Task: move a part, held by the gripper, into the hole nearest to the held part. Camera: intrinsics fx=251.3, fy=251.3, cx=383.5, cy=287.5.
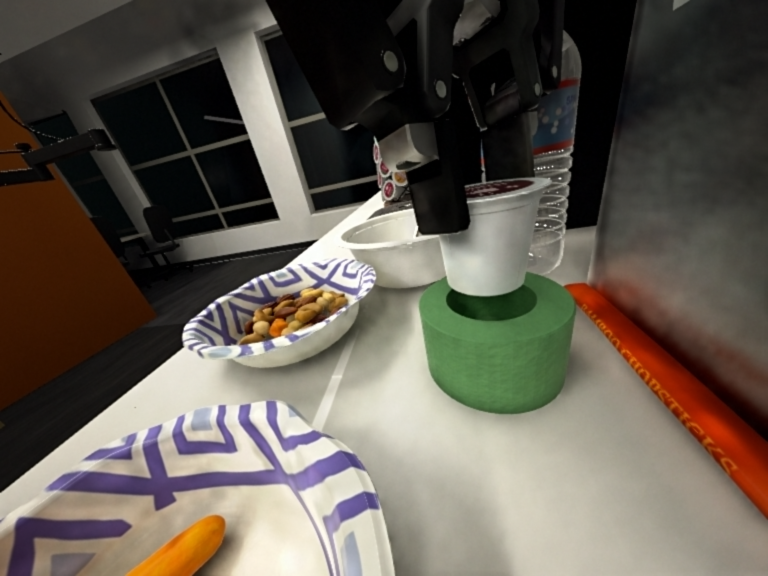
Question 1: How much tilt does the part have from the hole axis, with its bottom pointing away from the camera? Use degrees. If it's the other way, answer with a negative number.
-1
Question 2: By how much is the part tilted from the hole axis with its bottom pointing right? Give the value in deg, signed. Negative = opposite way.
0
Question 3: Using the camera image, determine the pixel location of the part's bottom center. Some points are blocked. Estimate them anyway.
[484, 280]
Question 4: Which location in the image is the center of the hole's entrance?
[488, 296]
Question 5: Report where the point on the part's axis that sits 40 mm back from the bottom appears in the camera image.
[482, 199]
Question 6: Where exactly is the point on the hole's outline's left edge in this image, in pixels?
[446, 297]
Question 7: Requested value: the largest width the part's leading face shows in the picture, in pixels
76 px
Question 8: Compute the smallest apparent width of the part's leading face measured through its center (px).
31 px
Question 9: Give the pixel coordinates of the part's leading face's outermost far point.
[483, 266]
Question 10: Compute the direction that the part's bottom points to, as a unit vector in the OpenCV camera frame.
[0.19, 0.89, 0.42]
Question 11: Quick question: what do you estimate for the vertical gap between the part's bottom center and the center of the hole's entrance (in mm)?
9.1 mm
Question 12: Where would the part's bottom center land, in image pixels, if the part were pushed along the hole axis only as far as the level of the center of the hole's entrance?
[484, 295]
